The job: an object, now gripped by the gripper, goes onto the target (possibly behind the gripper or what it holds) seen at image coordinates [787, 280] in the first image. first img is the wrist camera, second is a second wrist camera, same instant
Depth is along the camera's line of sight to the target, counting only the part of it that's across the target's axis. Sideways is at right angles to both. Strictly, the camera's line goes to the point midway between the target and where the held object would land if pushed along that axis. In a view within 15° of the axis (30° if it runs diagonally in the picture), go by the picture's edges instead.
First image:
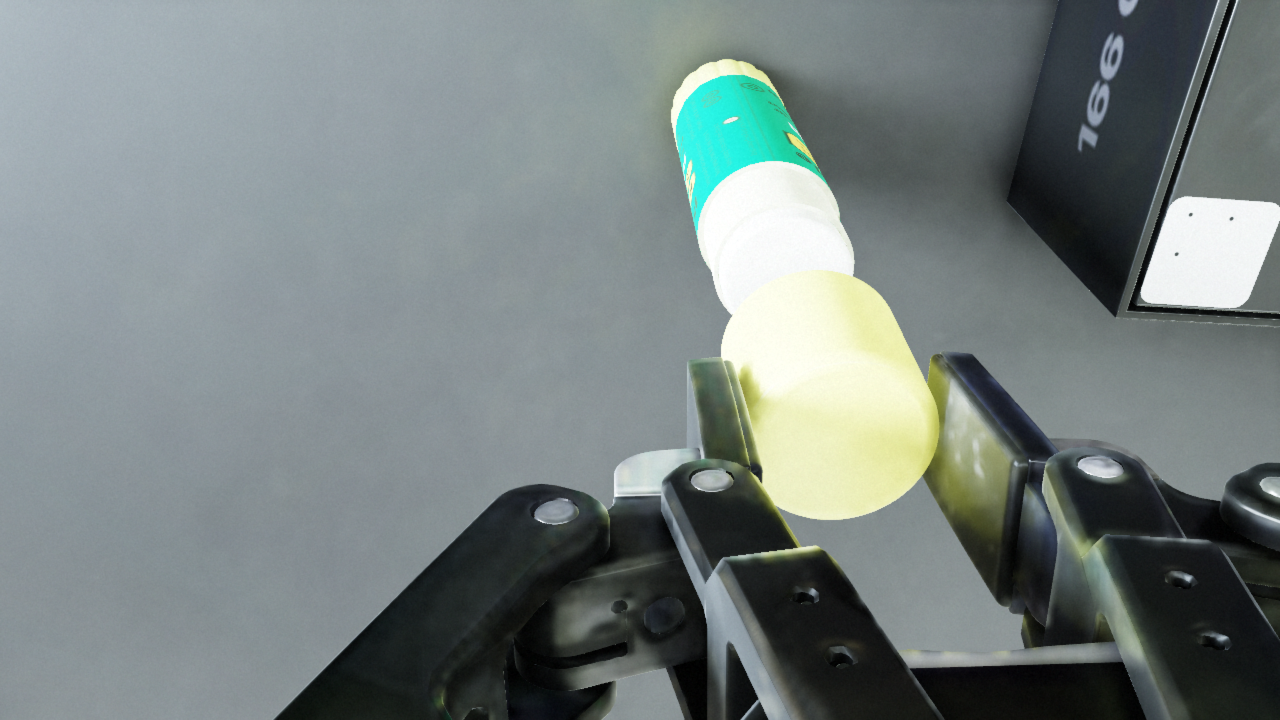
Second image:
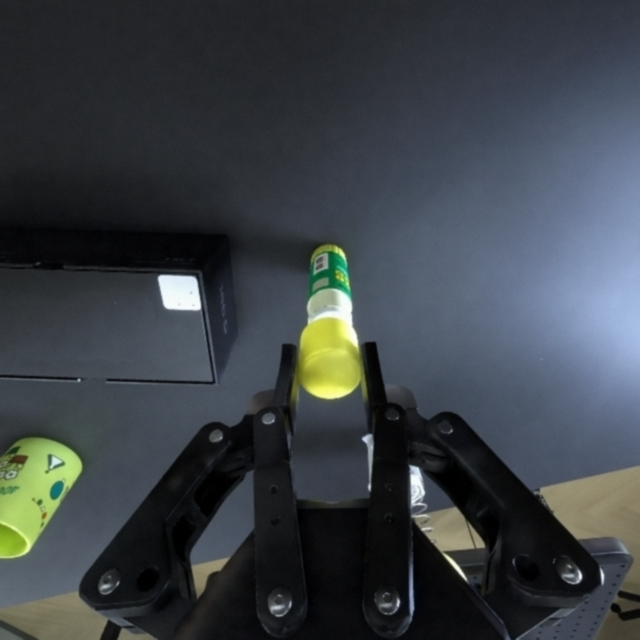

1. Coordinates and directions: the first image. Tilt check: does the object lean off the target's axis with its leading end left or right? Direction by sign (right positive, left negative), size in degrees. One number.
1
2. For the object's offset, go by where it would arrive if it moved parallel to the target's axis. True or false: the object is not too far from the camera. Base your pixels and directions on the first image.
False
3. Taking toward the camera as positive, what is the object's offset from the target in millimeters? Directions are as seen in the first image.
-4 mm
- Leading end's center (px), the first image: (809, 349)
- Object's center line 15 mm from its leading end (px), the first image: (824, 395)
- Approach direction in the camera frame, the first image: [-0.04, -0.48, 0.87]
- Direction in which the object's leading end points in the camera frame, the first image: [-0.03, -0.50, 0.87]
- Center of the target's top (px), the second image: (330, 329)
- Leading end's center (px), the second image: (328, 341)
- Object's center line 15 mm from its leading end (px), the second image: (329, 358)
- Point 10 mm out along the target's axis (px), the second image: (330, 338)
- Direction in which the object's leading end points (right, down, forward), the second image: [0.00, -0.51, 0.86]
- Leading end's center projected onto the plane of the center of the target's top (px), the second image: (328, 322)
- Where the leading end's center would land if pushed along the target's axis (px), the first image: (791, 301)
